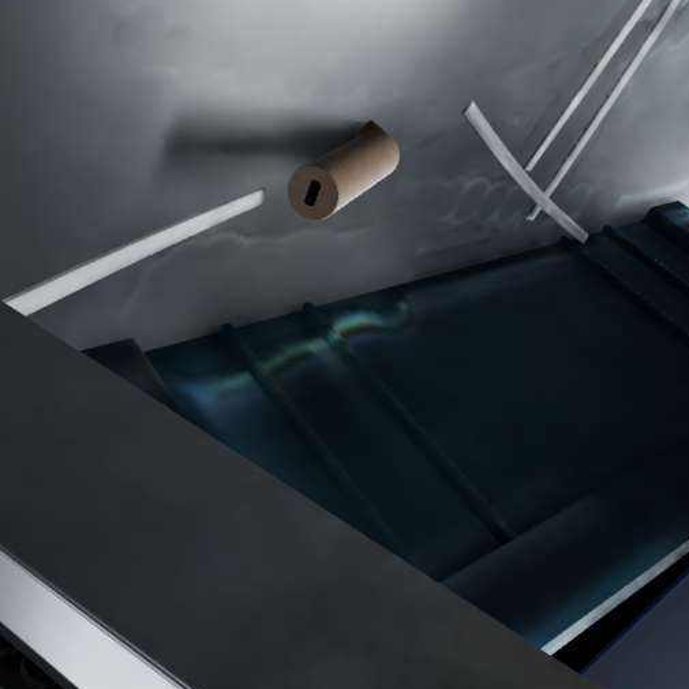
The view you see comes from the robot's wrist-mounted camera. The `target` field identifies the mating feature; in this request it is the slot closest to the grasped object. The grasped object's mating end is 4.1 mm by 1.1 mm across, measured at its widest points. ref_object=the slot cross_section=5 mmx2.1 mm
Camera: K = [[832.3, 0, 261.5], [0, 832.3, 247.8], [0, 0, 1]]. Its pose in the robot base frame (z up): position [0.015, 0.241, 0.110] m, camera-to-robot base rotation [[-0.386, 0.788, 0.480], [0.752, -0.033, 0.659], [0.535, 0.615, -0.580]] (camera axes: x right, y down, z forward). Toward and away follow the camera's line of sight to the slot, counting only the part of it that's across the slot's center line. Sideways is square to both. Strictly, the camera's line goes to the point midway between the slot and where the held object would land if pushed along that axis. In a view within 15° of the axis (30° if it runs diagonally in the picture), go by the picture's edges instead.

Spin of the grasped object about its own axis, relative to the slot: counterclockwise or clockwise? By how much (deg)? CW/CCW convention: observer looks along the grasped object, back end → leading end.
2° counterclockwise
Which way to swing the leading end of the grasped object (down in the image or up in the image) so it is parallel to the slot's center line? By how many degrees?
1° up
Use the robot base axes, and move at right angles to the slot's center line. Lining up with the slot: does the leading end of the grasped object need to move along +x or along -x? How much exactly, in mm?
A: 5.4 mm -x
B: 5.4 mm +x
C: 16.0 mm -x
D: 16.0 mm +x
A
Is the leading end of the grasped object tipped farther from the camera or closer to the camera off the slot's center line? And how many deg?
4° farther
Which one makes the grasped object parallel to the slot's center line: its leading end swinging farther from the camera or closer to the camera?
closer
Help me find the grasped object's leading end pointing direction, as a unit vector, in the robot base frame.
[0.07, 0.89, -0.45]
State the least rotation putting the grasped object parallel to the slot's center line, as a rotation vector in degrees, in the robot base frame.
[1, 2, 3]
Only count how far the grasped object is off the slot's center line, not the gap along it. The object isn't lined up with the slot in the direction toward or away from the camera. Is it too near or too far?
Too far
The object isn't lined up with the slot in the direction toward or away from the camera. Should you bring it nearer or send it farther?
Nearer
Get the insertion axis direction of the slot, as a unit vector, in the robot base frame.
[0.00, 0.90, -0.43]
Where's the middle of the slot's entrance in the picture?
[312, 193]
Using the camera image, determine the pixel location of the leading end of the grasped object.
[261, 195]
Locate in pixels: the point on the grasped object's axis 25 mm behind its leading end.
[198, 227]
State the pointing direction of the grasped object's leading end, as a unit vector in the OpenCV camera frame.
[0.40, -0.25, 0.88]
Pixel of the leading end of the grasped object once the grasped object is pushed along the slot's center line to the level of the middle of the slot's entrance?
[264, 194]
